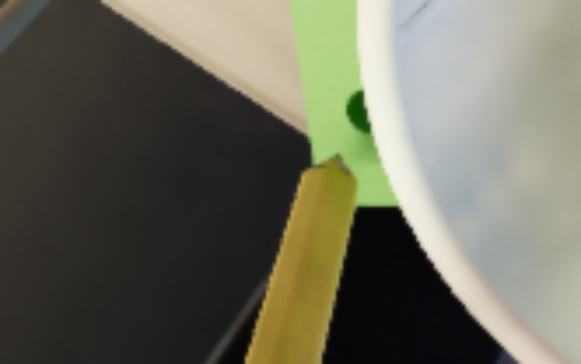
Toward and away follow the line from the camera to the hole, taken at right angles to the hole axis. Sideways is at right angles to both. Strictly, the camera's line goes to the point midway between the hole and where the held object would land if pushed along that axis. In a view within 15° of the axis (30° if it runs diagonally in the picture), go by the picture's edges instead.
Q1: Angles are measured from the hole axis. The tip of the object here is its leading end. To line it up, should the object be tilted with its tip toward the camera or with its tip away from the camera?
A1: Tilt it 16° with its tip toward the camera.
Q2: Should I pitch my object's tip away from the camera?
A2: No.
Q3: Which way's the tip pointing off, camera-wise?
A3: Away from the camera.
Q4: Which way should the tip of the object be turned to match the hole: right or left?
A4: Right
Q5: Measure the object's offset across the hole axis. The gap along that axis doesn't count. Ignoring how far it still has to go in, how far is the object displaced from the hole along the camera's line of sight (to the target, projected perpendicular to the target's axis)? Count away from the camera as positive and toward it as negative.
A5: +7 mm
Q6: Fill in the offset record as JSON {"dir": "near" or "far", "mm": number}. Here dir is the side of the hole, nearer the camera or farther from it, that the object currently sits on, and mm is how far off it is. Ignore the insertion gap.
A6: {"dir": "far", "mm": 7}
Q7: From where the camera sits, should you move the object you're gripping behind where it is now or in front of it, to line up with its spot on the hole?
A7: In front
